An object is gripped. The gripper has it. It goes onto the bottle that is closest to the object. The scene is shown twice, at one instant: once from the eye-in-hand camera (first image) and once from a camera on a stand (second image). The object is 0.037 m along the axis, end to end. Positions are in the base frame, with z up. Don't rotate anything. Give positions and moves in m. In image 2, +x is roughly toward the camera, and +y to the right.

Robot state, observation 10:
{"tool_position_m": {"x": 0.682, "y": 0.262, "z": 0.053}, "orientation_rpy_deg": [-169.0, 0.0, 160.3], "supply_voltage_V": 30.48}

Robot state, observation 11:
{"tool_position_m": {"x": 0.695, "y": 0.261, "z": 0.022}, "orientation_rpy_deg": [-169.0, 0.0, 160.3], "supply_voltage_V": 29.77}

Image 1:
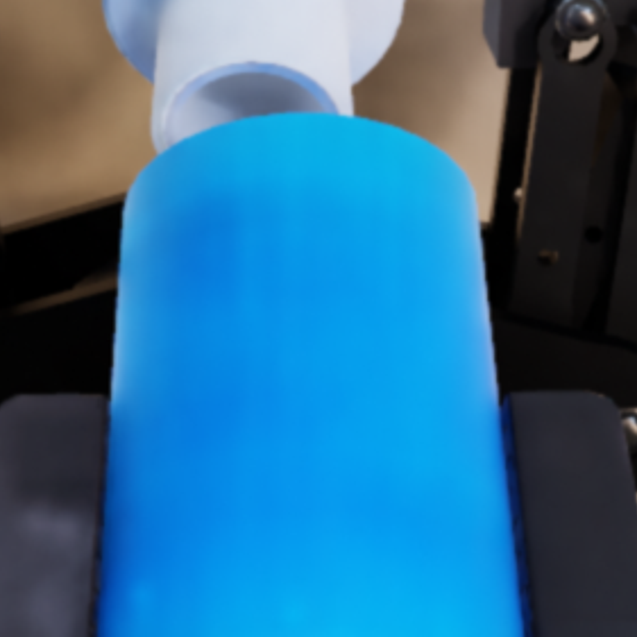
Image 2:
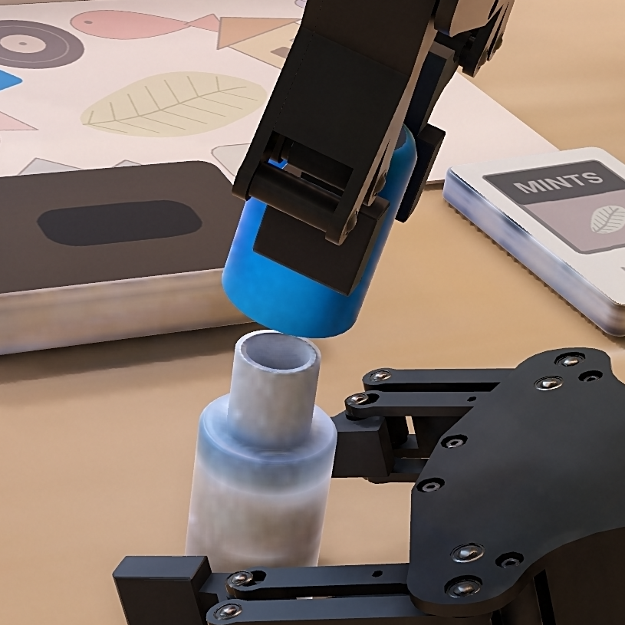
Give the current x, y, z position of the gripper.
{"x": 0.695, "y": 0.261, "z": 0.022}
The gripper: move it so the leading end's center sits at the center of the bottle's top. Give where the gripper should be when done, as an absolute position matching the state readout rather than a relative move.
{"x": 0.698, "y": 0.260, "z": 0.012}
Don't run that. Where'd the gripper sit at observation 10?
{"x": 0.682, "y": 0.262, "z": 0.053}
